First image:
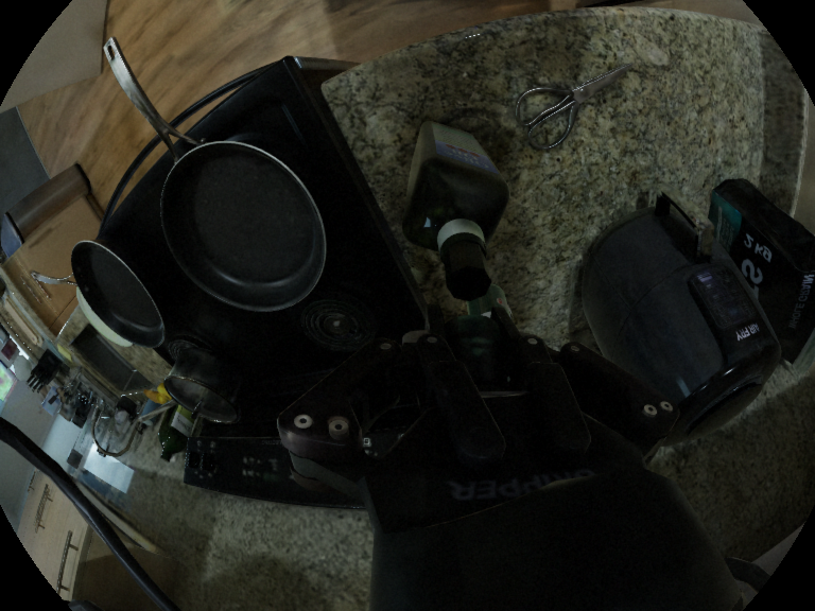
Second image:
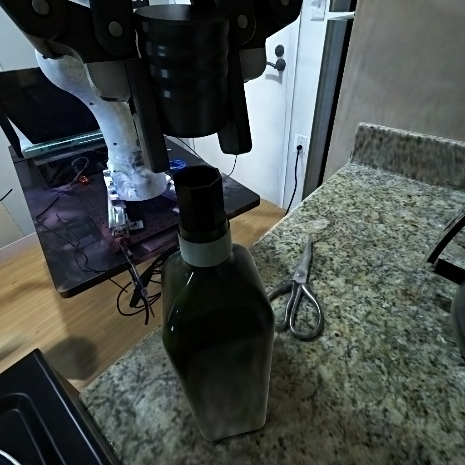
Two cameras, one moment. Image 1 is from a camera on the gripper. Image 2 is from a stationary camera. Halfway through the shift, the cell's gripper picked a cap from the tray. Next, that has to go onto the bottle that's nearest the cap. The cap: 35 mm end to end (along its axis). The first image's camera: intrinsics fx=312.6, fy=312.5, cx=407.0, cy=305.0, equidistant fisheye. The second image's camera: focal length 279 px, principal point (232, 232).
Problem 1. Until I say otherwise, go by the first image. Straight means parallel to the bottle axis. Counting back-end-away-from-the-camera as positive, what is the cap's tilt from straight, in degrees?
7 degrees

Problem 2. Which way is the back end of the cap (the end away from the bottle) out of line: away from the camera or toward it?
Away from the camera

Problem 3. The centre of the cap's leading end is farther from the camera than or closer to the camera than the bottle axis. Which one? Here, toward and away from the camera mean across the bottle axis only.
Farther

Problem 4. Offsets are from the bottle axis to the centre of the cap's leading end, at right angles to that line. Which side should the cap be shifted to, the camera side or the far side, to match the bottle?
The camera side, 6.9 mm.
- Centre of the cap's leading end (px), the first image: (469, 333)
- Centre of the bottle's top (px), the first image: (469, 284)
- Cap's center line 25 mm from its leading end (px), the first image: (473, 378)
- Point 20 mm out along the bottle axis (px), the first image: (473, 308)
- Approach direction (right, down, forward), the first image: [0.04, -0.67, 0.74]
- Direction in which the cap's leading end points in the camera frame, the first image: [0.02, -0.76, 0.65]
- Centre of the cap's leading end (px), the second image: (189, 119)
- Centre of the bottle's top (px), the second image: (196, 176)
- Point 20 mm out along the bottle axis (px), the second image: (191, 137)
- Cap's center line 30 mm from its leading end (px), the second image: (182, 31)
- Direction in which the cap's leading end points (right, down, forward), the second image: [-0.03, 0.69, 0.72]
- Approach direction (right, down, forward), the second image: [0.04, 0.76, 0.65]
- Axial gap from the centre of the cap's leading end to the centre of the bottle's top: 30.2 mm
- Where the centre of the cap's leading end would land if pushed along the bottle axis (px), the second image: (198, 183)
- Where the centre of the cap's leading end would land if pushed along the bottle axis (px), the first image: (463, 294)

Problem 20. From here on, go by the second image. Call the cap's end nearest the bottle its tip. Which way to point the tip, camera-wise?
Toward the camera.

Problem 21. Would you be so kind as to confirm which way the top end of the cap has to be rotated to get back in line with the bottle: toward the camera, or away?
Away

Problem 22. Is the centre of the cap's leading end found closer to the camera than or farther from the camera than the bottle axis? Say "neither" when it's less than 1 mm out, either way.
Closer
